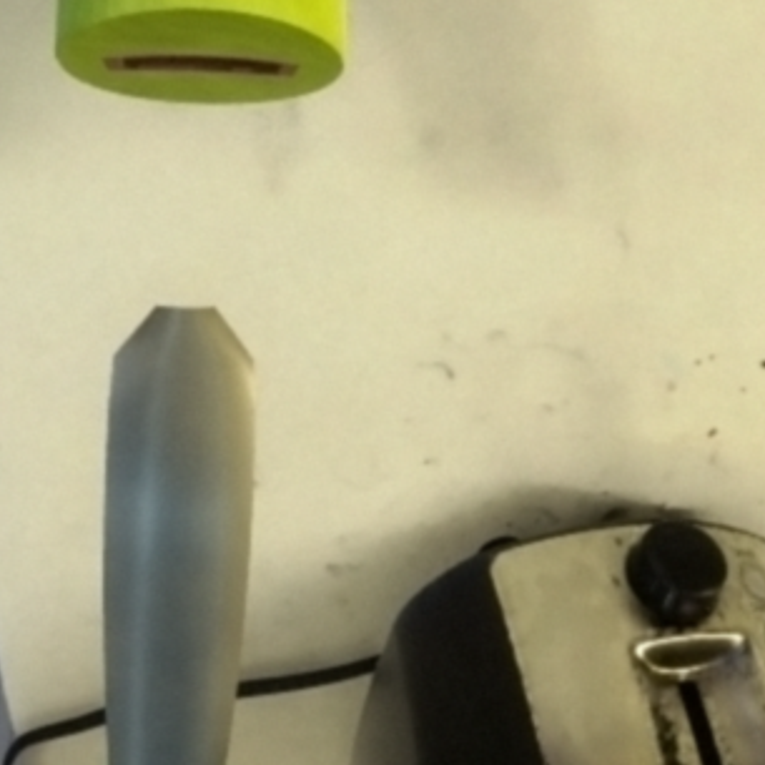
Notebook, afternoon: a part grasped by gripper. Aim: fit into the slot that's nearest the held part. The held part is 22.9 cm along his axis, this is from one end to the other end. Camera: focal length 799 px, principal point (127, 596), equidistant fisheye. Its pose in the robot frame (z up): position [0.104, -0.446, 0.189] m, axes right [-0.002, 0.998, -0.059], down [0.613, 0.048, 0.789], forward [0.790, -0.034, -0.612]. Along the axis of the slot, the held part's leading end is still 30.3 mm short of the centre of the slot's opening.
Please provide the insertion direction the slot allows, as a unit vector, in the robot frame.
[-0.82, -0.01, -0.57]
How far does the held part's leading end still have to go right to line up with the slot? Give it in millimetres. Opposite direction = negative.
0.9
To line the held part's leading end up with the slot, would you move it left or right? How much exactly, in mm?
Right, 0.9 mm
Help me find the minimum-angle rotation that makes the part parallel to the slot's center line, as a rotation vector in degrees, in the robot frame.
[0, 1, 0]
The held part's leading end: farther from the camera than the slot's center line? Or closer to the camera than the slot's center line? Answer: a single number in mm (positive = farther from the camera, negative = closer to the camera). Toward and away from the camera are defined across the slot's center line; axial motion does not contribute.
-2.4
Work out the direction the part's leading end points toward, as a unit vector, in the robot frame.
[-0.82, -0.01, -0.58]
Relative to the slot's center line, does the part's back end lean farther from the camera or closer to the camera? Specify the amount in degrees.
Closer, 1°
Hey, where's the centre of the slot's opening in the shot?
(200, 63)
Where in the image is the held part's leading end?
(186, 305)
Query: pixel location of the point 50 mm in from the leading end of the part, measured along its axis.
(170, 715)
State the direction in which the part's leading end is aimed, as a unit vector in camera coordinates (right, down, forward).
[0.02, -0.96, -0.29]
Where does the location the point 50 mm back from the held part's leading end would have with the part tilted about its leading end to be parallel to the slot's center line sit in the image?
(168, 713)
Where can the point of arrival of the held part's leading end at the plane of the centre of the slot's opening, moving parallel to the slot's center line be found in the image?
(192, 56)
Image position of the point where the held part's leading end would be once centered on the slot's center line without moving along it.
(193, 307)
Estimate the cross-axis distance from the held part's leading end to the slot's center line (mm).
2.6 mm
